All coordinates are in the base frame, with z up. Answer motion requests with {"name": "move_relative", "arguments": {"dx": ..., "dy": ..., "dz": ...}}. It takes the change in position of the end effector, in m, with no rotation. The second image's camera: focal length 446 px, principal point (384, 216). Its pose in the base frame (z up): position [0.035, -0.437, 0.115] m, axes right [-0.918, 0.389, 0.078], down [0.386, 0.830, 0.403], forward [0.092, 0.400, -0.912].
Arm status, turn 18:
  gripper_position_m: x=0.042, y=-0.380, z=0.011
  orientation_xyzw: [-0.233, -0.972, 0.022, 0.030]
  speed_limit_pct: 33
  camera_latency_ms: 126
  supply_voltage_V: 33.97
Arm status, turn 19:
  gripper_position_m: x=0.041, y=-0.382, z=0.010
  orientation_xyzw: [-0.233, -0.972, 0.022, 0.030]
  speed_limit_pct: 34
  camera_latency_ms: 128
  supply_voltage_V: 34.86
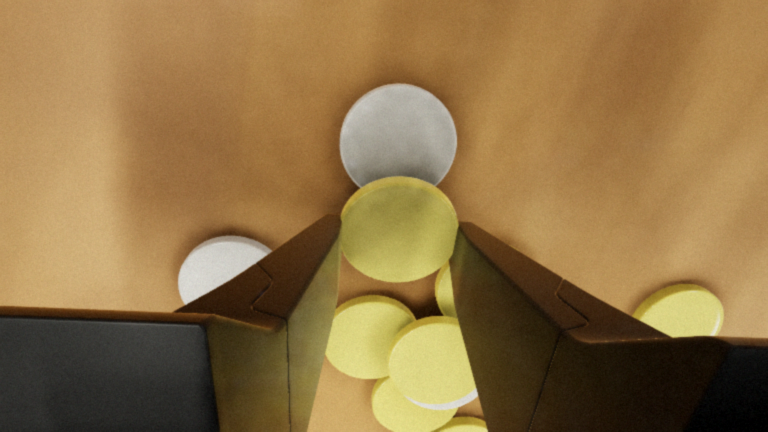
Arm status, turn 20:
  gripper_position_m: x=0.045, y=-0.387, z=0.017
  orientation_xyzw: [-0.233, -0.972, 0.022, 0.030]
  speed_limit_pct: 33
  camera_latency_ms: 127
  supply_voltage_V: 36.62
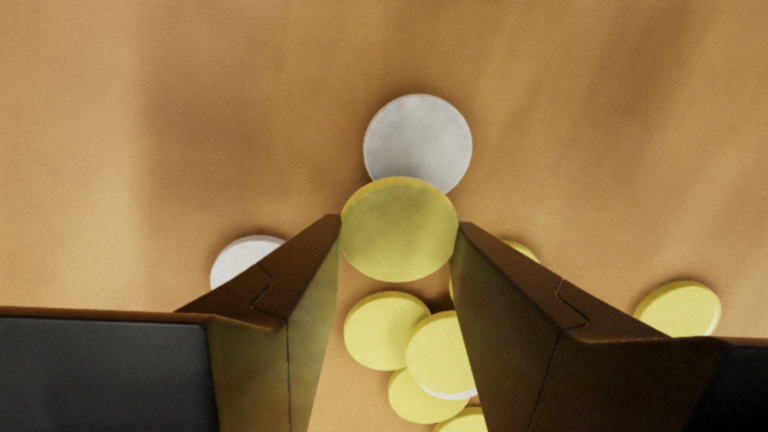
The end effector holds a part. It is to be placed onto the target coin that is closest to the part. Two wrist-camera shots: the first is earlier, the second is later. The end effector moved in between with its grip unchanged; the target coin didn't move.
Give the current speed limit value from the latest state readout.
33%
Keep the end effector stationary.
{"name": "move_relative", "arguments": {"dx": 0.000, "dy": 0.000, "dz": 0.000}}
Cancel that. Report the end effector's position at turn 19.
x=0.041, y=-0.382, z=0.010
